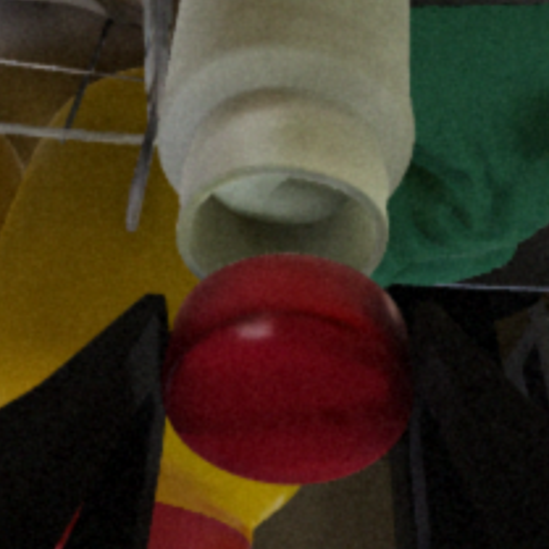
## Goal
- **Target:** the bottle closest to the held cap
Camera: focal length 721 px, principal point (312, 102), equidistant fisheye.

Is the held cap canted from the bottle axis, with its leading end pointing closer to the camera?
no
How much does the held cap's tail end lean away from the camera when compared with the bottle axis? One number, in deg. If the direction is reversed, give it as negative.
-17
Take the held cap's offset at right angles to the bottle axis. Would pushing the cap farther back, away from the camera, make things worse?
Yes
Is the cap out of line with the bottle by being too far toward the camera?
No
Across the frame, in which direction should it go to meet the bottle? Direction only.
left
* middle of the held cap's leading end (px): (289, 351)
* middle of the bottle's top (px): (281, 244)
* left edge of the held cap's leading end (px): (171, 344)
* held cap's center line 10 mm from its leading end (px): (287, 393)
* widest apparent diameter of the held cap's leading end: 236 px
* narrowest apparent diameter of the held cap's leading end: 178 px
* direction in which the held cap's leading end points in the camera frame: [0.00, -0.35, 0.94]
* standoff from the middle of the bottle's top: 0.92 cm
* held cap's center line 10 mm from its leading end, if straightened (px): (288, 404)
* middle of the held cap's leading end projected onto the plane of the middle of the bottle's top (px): (290, 305)
